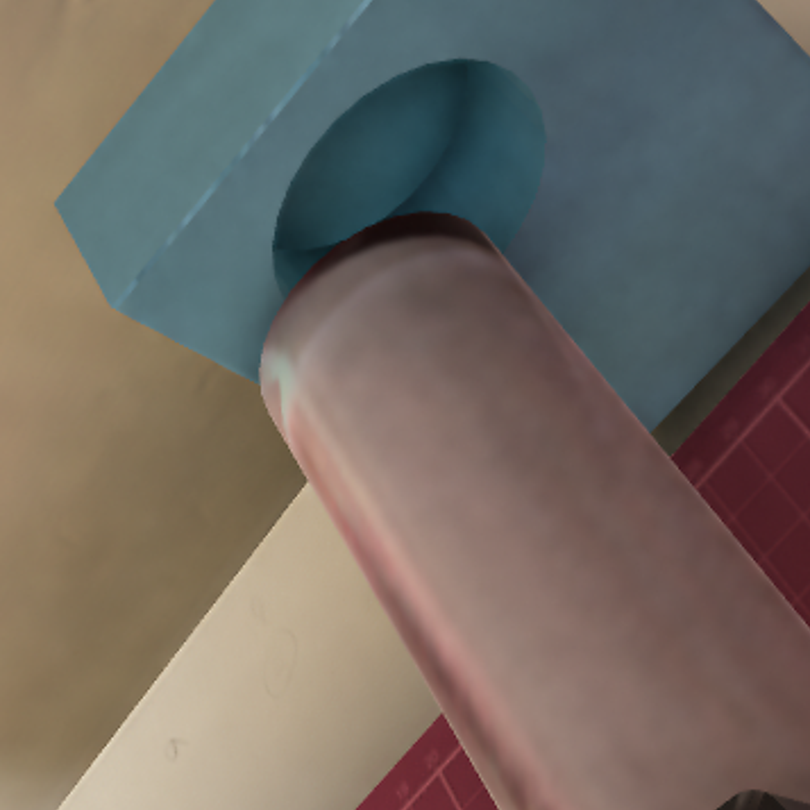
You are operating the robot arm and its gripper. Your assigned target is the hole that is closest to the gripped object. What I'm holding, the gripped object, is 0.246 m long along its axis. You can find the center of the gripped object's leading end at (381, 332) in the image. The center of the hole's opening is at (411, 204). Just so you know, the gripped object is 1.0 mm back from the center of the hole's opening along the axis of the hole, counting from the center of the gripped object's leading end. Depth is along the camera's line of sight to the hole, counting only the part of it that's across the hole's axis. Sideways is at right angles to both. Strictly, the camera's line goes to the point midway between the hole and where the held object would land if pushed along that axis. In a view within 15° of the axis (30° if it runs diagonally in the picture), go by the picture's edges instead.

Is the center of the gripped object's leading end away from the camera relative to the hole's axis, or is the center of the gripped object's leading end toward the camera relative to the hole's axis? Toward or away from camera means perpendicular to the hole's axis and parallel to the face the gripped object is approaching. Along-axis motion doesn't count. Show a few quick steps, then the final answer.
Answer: Leading end at (381, 332), hole at (411, 204)
Gap along the axis ≈ 1.0 mm
Pushed straight in, it lands at (379, 328)
Its miss has a component of 76.8 px away from the camera
Scale that way ≈ 4.83 px/mm
Offset = 76.8 / 4.83 = 15.9 mm
So: Away
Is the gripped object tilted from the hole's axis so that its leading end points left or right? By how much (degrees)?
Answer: Right, 1°
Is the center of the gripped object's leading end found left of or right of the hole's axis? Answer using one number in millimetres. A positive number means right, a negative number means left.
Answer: -15.4
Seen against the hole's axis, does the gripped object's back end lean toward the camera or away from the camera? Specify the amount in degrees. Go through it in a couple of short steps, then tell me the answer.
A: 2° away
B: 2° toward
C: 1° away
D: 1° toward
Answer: If it were straight, the gripped object would be seen about 44° from end-on
It's seen about 42° from end-on
Its back end leans 44 - 42 = 2° toward the camera, so its leading end points away from the camera
So: B
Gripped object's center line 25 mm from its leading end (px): (448, 428)
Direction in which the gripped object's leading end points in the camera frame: [-0.36, -0.58, 0.73]
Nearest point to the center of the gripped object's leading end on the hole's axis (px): (414, 208)
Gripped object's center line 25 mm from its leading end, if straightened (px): (454, 430)
